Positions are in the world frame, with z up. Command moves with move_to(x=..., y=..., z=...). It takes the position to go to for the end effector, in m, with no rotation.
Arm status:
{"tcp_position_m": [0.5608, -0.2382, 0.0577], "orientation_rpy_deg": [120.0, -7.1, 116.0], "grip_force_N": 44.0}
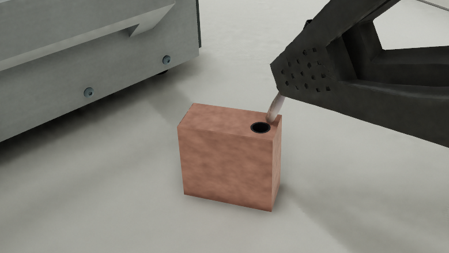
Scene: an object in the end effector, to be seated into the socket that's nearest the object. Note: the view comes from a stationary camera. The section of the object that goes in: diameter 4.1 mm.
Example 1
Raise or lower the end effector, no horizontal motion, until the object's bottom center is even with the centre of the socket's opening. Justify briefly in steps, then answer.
Now at [0.5608, -0.2382, 0.0577]
Move by [0.0000, 0.0000, -0.0008]
x: 0.5608 + 0.0000 = 0.5608
y: -0.2382 + 0.0000 = -0.2382
z: 0.0577 - 0.0008 = 0.0569
So: move_to(x=0.5608, y=-0.2382, z=0.0569)
